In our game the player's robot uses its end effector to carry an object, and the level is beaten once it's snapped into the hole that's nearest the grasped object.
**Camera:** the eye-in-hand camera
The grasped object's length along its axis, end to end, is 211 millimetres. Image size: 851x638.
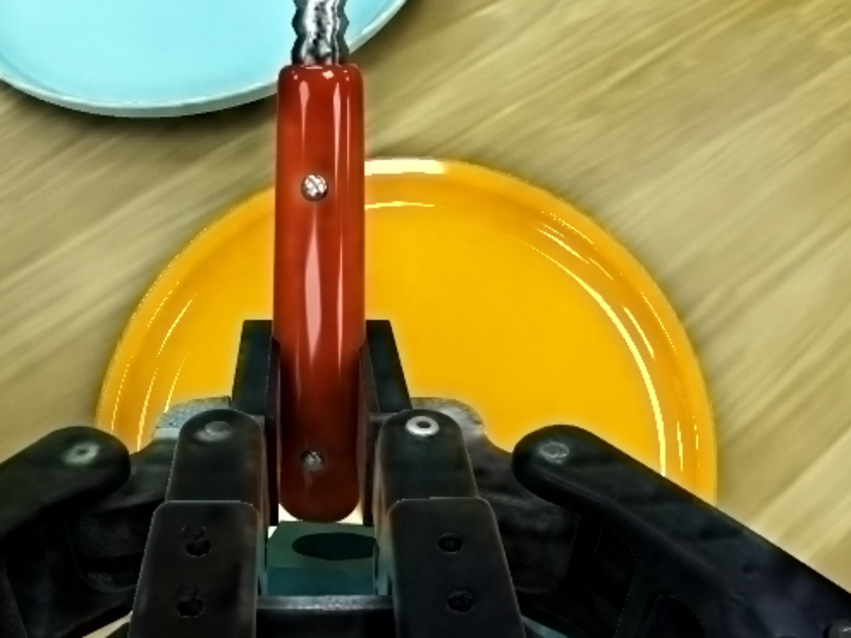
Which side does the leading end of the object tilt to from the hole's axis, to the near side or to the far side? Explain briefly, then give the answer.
If it were straight, the object would be seen about 70° from end-on
It's seen about 57° from end-on
Its rear end leans 70 - 57 = 13° to the near side, so its leading end points to the far side
Final answer: far side

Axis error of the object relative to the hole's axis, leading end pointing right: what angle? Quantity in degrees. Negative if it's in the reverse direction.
0
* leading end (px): [318, 518]
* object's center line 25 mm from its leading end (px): [318, 405]
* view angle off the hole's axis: 68°
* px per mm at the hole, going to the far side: 1.8
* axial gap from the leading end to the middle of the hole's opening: 6.0 mm
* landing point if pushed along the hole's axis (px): [319, 545]
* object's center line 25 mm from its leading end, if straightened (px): [317, 396]
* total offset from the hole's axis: 3.9 mm
